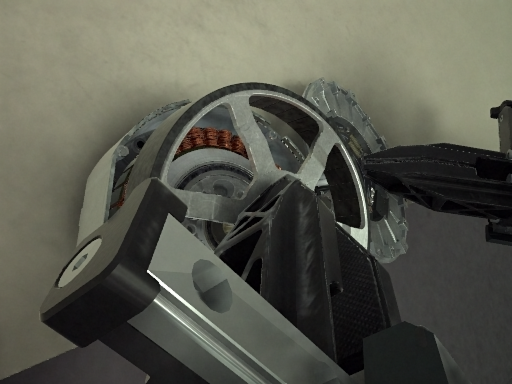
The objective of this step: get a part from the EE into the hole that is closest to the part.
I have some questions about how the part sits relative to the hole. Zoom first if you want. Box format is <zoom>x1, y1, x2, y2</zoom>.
<zoom>180, 190, 280, 290</zoom>
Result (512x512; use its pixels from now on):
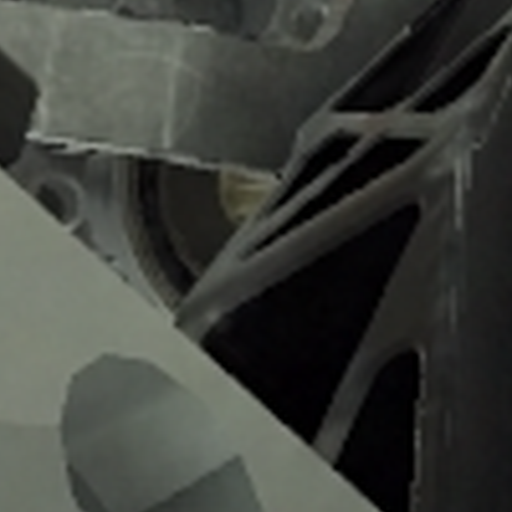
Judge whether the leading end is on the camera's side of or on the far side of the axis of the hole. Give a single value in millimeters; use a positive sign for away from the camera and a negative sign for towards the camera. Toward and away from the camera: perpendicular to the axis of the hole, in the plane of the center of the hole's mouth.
-2.4
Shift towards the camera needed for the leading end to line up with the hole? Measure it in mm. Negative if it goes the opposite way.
-2.4
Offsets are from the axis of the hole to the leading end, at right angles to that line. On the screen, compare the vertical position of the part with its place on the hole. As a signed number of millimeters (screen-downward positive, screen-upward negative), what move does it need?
+0.7 mm
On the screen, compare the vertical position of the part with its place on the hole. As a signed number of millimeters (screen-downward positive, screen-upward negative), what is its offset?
-0.7 mm
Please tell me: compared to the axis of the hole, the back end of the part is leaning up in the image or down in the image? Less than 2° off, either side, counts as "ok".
Down
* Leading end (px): [255, 186]
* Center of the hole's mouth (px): [263, 195]
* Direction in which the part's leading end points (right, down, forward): [-0.60, 0.11, 0.79]
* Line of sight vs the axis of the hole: 35°
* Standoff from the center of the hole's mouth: 2.8 mm
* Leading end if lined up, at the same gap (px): [286, 187]
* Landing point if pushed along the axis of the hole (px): [233, 194]
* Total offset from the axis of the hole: 2.5 mm
